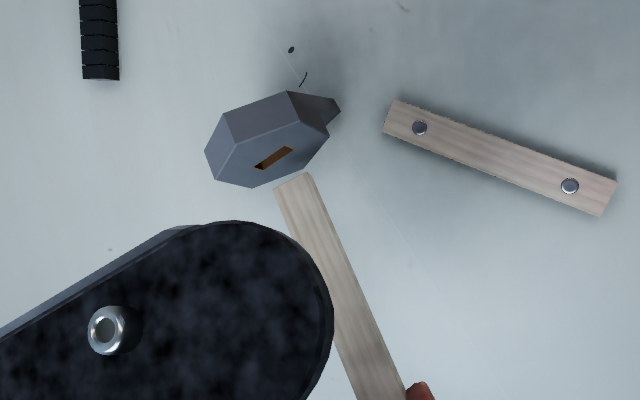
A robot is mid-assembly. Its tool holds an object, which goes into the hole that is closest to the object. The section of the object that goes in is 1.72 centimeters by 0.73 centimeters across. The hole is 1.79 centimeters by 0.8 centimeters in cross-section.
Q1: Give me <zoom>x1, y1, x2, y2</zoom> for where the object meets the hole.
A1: <zoom>230, 90, 440, 300</zoom>
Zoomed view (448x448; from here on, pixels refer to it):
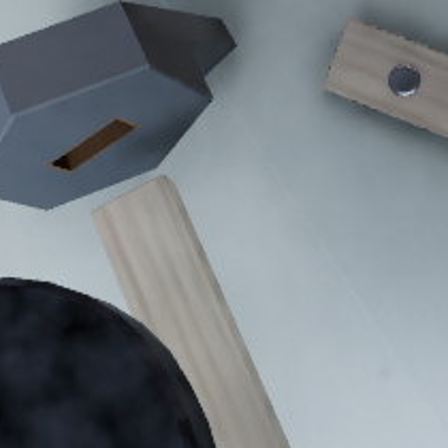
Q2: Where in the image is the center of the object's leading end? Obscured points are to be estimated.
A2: (132, 196)
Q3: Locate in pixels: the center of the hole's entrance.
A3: (93, 145)
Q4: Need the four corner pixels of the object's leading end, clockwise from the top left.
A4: (88, 211), (163, 172), (174, 182), (102, 220)
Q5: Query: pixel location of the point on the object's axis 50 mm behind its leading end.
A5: (229, 424)
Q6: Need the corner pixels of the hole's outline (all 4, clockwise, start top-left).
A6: (50, 164), (116, 119), (136, 127), (71, 171)
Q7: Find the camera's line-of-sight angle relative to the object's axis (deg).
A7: 67.9°
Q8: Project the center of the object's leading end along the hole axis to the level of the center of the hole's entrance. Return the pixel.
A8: (105, 136)
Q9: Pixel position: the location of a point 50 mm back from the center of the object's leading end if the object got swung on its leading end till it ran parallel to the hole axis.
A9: (231, 424)
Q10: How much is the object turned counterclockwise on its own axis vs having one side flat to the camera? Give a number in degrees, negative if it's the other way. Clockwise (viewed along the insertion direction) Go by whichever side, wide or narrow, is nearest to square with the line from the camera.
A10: 13.0
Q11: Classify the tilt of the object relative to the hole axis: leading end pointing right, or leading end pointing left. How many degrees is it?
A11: right, 0.5°
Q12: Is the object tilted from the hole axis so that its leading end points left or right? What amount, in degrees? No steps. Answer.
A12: right, 0.5°
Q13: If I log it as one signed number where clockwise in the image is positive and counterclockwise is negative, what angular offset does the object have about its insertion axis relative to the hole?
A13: 11.3°
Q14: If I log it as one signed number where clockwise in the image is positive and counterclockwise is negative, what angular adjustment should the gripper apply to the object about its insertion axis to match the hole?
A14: -11.3°
